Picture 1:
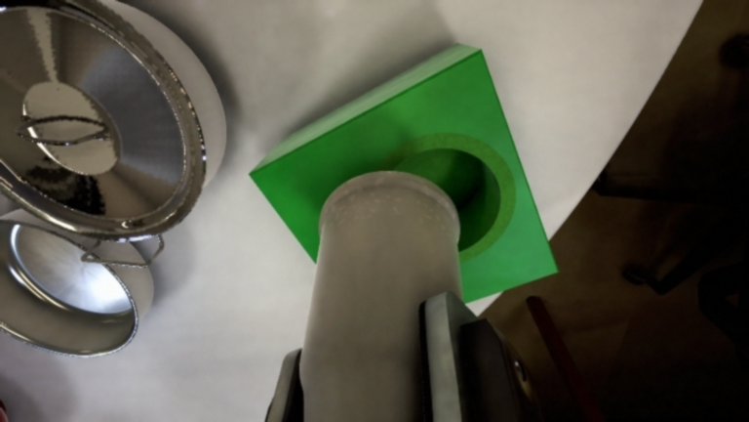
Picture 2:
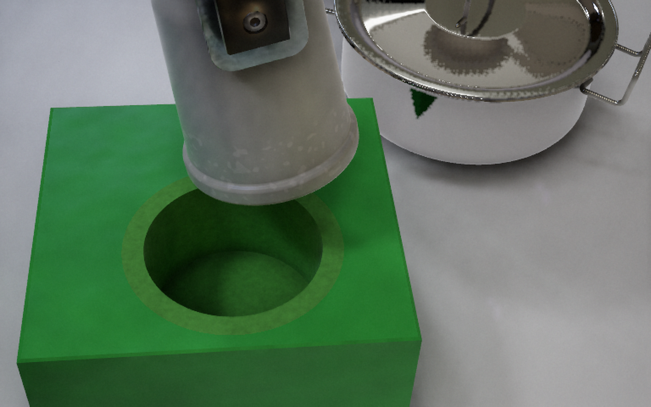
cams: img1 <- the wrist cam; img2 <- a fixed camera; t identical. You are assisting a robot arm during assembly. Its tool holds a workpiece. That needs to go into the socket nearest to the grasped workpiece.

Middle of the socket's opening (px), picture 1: [438, 206]
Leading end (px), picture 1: [388, 225]
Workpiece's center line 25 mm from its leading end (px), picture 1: [387, 287]
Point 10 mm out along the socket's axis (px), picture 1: [442, 219]
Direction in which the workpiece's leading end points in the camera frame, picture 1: [0.05, -0.66, 0.75]
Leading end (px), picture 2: [272, 149]
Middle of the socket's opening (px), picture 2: [233, 245]
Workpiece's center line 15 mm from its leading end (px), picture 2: [261, 102]
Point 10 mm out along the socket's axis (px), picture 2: [232, 219]
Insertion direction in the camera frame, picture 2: [-0.04, 0.69, 0.72]
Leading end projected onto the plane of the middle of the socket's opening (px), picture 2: [272, 200]
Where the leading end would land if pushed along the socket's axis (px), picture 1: [389, 200]
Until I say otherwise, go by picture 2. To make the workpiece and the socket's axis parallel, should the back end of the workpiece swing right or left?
Right
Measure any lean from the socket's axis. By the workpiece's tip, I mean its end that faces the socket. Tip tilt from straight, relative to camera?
6° toward the camera.
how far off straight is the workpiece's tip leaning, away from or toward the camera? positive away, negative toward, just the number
-6°
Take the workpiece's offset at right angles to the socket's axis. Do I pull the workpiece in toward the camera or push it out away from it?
Pull it in toward the camera, 16.3 mm.
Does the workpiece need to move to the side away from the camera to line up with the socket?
No
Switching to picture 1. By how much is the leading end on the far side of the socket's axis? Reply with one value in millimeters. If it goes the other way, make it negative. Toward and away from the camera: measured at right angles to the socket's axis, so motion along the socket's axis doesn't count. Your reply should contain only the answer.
-5.7
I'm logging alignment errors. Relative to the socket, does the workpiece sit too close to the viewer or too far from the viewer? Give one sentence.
It sits too close to the viewer.
